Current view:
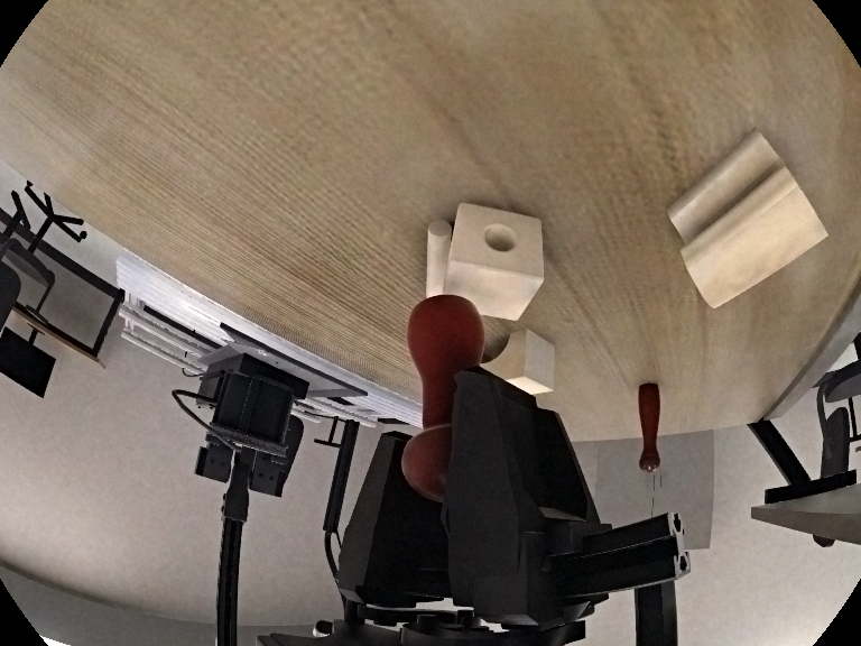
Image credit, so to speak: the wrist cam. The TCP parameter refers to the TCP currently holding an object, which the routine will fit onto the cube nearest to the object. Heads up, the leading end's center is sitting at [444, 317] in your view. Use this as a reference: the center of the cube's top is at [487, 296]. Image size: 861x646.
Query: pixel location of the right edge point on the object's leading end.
[478, 316]

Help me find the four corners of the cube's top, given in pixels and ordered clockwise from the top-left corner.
[449, 263], [544, 282], [517, 323], [440, 308]

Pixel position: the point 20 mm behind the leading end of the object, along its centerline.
[448, 369]

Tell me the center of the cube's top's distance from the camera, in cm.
11.8 cm

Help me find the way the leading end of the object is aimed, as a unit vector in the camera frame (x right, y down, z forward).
[-0.05, -0.78, 0.63]

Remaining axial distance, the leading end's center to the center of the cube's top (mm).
10 mm

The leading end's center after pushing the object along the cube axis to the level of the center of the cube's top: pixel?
[448, 291]

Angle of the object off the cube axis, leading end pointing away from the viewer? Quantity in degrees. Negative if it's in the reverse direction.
12.0

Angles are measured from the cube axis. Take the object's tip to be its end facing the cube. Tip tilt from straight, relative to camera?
12.0° away from the camera.

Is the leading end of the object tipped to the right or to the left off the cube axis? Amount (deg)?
12.2 degrees left

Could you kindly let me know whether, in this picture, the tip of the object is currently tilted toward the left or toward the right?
The tip is tilted toward the left.
